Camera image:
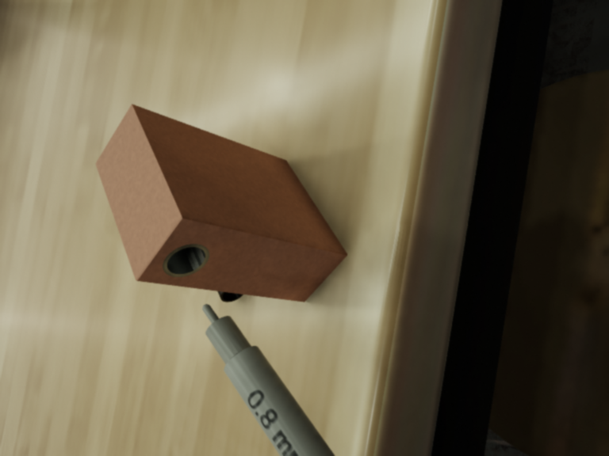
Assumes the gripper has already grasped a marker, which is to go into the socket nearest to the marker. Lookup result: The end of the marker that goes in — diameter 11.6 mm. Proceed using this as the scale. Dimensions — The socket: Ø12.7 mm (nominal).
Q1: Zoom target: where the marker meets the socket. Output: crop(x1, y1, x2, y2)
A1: crop(70, 220, 290, 440)
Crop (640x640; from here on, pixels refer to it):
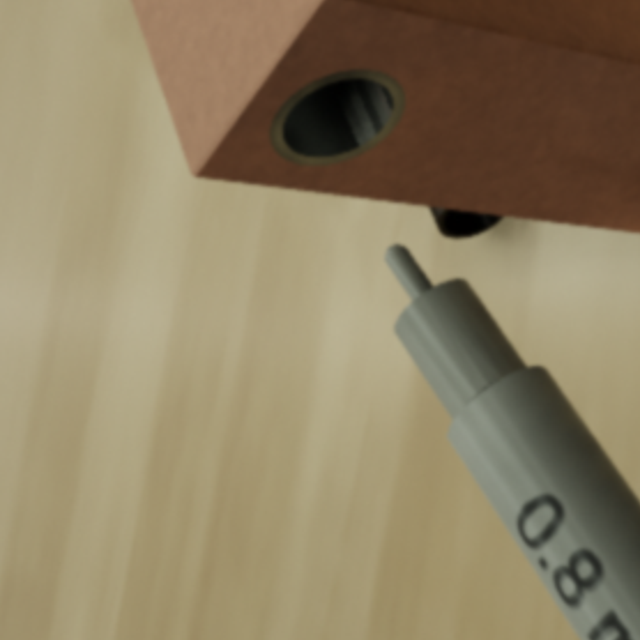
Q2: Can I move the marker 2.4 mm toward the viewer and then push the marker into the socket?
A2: No. That move goes the wrong way. Tilt the marker's back end 10 degrees to the left and 7 degrees toward the viewer, pivoting on its leading end. Move the marker 2.4 mm away from the viewer. Then slide it straight in.
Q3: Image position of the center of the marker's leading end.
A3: [390, 247]
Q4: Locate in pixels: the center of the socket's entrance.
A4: [338, 118]
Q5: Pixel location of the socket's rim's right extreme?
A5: [392, 96]
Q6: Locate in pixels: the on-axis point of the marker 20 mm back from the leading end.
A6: [494, 399]
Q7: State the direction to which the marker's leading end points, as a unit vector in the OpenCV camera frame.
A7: [-0.58, -0.69, 0.44]
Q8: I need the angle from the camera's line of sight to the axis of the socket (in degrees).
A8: 52
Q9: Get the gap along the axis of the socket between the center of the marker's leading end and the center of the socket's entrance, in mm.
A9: 20.0
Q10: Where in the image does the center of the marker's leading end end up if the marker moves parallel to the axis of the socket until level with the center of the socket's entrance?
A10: [331, 107]
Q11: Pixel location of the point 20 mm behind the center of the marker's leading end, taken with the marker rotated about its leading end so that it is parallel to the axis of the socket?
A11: [458, 407]
